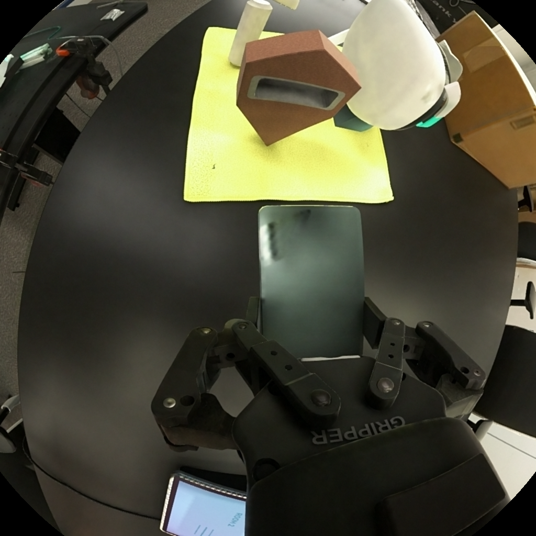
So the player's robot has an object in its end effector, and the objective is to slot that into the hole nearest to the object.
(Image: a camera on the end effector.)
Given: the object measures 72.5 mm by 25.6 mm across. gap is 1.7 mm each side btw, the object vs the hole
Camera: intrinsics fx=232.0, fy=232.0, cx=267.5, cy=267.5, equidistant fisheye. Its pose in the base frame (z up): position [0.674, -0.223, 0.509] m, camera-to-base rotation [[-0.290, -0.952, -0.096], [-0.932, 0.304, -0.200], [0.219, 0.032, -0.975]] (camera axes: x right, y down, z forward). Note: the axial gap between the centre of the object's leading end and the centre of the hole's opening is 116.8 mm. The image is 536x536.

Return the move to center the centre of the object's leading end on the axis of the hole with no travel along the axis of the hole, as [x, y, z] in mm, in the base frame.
[-1.3, -4.9, -11.6]

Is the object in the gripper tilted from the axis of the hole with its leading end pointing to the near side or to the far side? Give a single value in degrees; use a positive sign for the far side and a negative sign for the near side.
4

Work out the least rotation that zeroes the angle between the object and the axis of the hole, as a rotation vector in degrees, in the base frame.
[-1, -3, 2]

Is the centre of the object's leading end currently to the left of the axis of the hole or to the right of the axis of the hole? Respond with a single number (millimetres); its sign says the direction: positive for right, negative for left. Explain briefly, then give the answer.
Leading end at (308, 208), hole at (297, 93)
Gap along the axis ≈ 116.8 mm
Pushed straight in, it lands at (295, 84)
Its miss has a component of 0.1 px left
Scale that way ≈ 1.11 px/mm
Offset = 0.1 / 1.11 = 0.1 mm
Answer: -0.1

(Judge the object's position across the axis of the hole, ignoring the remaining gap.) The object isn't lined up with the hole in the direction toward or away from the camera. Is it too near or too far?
Too near

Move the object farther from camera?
Yes

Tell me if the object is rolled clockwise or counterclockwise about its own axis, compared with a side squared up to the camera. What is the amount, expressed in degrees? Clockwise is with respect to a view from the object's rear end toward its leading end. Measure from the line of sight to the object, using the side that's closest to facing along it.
Clockwise, 11 deg

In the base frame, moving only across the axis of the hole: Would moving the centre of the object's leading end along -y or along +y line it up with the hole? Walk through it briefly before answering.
Move right ≈ 0.0 mm, along [-0.23, -0.89, 0.40]
Move to the far side ≈ 12.7 mm, along [-0.10, -0.38, -0.92]
y: 0.0 × -0.89 + 12.7 × -0.38 = -4.8 mm
Answer: -y

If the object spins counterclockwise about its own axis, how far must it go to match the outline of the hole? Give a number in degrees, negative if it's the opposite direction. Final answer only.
-14

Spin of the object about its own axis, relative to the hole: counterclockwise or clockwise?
Counterclockwise

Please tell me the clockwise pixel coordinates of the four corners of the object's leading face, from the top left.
(261, 204), (358, 205), (347, 213), (262, 213)

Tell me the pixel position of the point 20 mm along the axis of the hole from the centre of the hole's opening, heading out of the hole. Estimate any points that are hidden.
(299, 109)

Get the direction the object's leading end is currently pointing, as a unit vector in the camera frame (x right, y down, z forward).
[-0.03, -1.00, 0.02]

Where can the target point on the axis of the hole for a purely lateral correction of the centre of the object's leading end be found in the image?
(308, 212)
